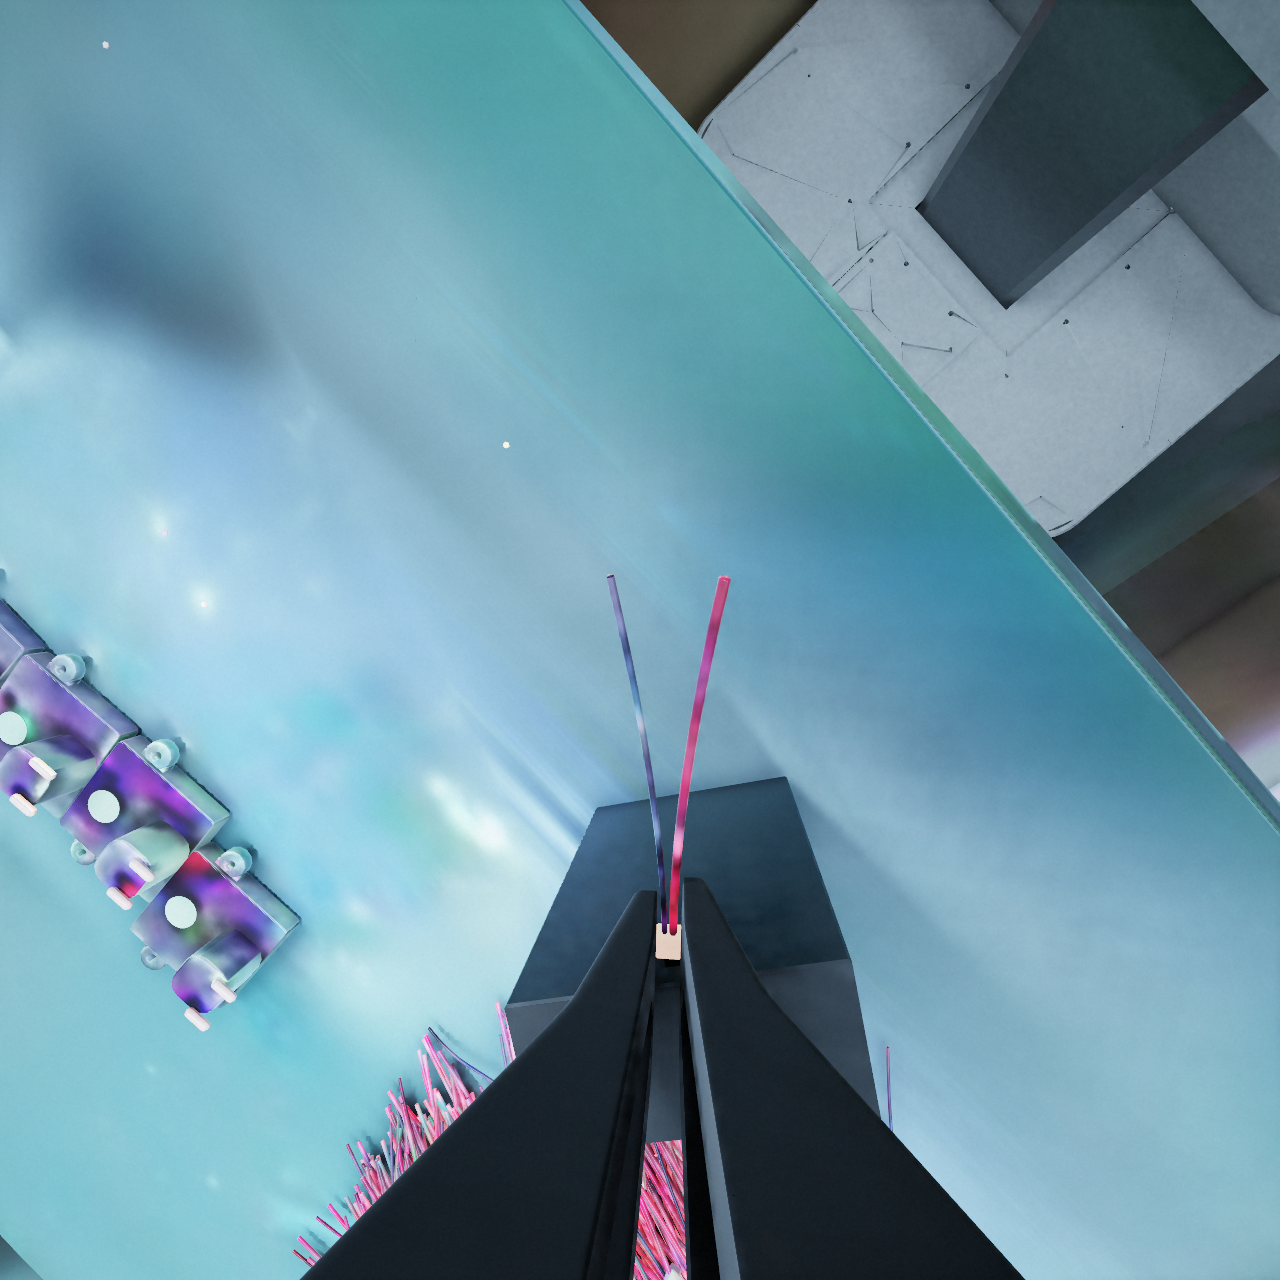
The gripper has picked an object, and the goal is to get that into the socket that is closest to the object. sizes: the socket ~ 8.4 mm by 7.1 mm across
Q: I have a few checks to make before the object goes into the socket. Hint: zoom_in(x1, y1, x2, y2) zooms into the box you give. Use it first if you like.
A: zoom_in(550, 780, 770, 1000)
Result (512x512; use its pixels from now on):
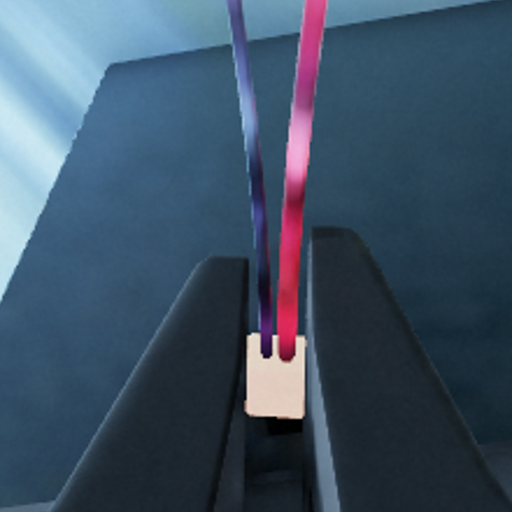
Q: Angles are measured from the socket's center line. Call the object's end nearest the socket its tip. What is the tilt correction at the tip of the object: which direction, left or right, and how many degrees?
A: Right, 7°
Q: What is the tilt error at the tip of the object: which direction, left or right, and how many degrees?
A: Left, 7°
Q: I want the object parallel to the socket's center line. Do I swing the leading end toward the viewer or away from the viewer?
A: toward
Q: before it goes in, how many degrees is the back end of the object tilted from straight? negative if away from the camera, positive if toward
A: +33°
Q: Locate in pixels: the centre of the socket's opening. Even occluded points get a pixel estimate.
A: [314, 401]
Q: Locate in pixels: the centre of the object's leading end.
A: [276, 397]
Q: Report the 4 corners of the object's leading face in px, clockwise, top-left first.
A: [247, 374], [308, 378], [307, 421], [244, 417]
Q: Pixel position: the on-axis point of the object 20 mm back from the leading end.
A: [278, 234]
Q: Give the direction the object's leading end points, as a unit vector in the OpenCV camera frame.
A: [0.02, 0.79, 0.61]
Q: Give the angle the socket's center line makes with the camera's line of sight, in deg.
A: 60
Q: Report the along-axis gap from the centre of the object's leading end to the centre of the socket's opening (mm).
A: 1.0
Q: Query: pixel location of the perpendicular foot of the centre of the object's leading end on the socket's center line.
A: [311, 388]
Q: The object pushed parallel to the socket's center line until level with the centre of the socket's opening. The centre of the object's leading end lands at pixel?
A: [279, 411]
